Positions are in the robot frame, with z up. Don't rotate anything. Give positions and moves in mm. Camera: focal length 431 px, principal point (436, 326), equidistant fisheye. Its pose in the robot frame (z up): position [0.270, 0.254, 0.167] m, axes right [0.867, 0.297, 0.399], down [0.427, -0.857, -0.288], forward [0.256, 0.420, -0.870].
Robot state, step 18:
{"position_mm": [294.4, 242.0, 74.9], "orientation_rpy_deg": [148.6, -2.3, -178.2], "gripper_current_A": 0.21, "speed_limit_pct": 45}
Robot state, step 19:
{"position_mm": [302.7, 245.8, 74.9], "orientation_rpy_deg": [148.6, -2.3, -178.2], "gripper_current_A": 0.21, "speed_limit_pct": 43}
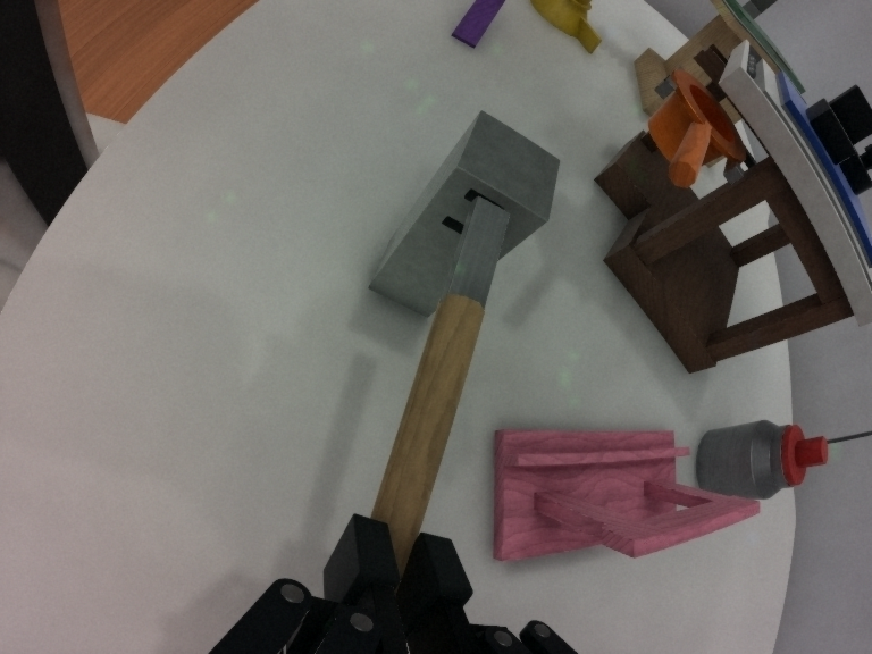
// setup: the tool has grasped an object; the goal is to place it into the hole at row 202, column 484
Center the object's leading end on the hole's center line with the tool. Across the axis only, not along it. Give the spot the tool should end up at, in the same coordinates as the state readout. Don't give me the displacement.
[302.8, 245.8, 67.6]
